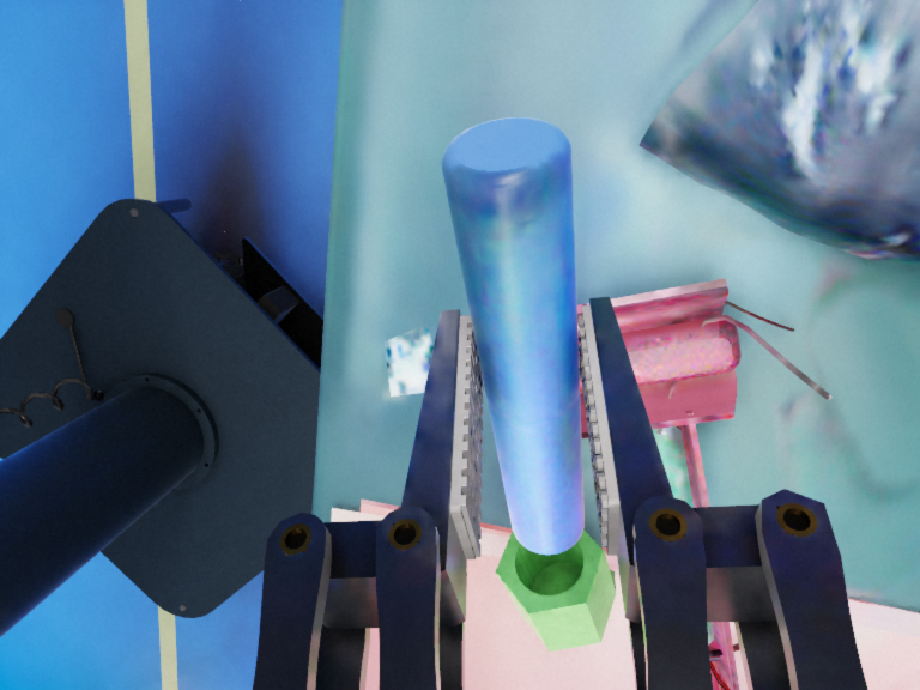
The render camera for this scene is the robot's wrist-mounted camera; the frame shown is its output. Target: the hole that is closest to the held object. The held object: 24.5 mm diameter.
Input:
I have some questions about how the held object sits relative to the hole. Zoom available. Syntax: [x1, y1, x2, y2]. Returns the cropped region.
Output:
[400, 340, 750, 690]
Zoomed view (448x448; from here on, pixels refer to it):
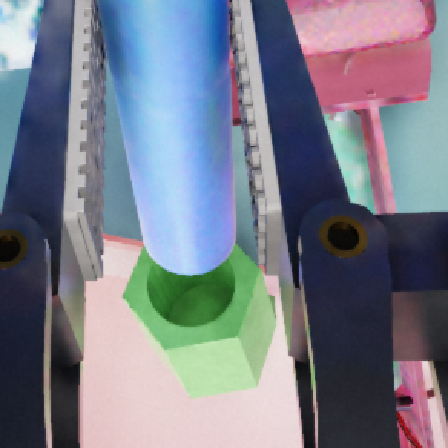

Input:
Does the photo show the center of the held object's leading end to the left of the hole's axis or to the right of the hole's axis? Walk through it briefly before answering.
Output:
Leading end at x=189, y=235, hole at x=190, y=282
Gap along the axis ≈ 24.5 mm
Pushed straight in, it lands at x=204, y=274
Its miss has a component of 16.1 px to the right
Scale that way ≈ 3.48 px/mm
Offset = 16.1 / 3.48 = 4.6 mm
So: right

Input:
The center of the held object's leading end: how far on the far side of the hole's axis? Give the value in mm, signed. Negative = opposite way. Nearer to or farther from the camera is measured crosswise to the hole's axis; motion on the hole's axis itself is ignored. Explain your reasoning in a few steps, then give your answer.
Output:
Leading end at x=189, y=235, hole at x=190, y=282
Gap along the axis ≈ 24.5 mm
Pushed straight in, it lands at x=204, y=274
Its miss has a component of 2.5 px further from the camera
Scale that way ≈ 3.34 px/mm
Offset = 2.5 / 3.34 = 0.7 mm
So: 0.7

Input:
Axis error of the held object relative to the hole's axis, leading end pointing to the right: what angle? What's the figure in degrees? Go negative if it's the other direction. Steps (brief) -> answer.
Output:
Leading end at x=189, y=235
50 mm back along its center line: x=176, y=123
If it were straight, that would be at x=149, y=133
The difference has a component of 28.9 px to the right
At about 4.46 px/mm, that's 28.9 / 4.46 = 6.5 mm
Its rear end leans asin(6.5 / 50) = 7° that way, so its leading end points to the left
So: -7

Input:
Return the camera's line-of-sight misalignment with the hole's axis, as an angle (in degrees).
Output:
25

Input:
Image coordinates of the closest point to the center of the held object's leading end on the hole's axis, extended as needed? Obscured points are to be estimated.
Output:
x=174, y=244
